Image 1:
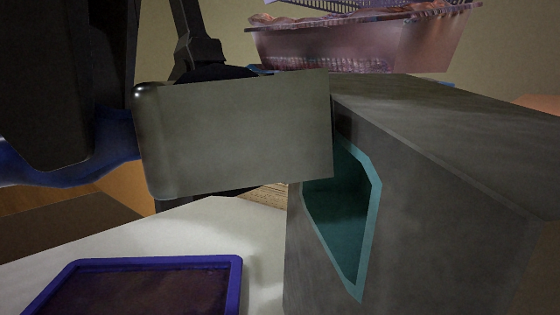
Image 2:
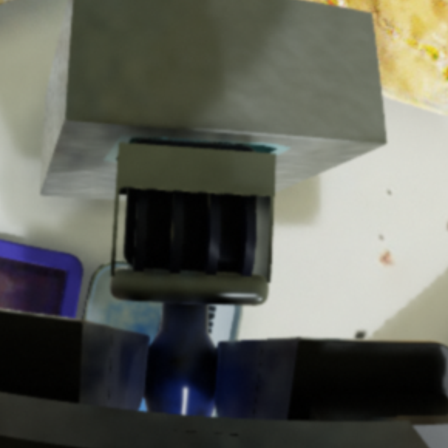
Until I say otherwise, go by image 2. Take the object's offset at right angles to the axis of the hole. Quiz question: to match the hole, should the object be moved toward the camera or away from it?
Away from it
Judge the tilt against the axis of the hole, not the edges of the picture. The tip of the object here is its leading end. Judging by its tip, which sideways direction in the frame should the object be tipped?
Left
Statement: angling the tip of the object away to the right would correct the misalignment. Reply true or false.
false
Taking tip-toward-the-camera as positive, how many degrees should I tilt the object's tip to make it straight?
-4.8 degrees
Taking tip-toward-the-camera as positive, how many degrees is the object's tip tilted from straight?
4.8 degrees
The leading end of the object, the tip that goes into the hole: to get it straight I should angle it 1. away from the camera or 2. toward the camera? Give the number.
1
